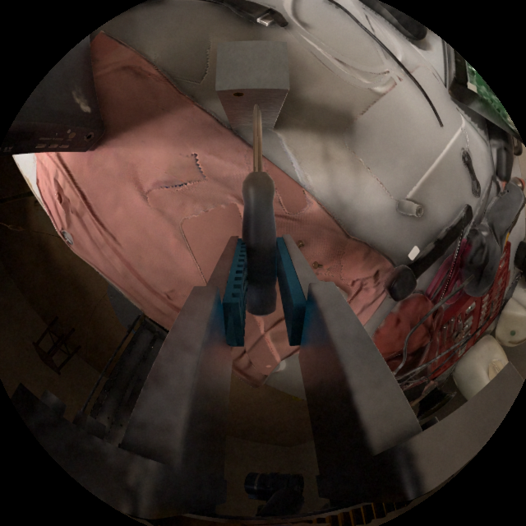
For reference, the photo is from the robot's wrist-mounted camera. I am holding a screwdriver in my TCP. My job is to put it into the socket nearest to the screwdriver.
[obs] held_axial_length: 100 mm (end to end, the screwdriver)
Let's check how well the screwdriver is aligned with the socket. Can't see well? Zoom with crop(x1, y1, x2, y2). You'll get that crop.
crop(200, 60, 300, 160)
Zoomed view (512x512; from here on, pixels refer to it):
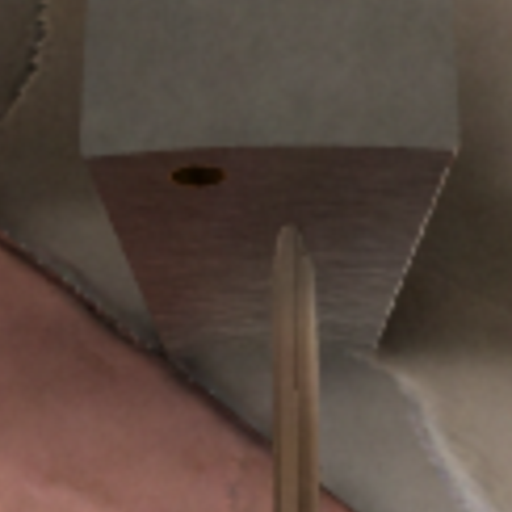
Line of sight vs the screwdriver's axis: 57°
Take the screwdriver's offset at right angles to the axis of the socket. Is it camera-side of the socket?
No.
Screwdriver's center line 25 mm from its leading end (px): (297, 460)
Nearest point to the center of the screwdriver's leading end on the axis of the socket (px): (198, 197)
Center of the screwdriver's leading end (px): (291, 225)
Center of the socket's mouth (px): (198, 176)
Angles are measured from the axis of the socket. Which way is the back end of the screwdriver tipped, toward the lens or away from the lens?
Toward the lens
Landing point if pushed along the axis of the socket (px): (291, 205)
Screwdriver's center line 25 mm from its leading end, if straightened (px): (295, 472)
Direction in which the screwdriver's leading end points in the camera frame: [-0.03, -0.97, -0.22]
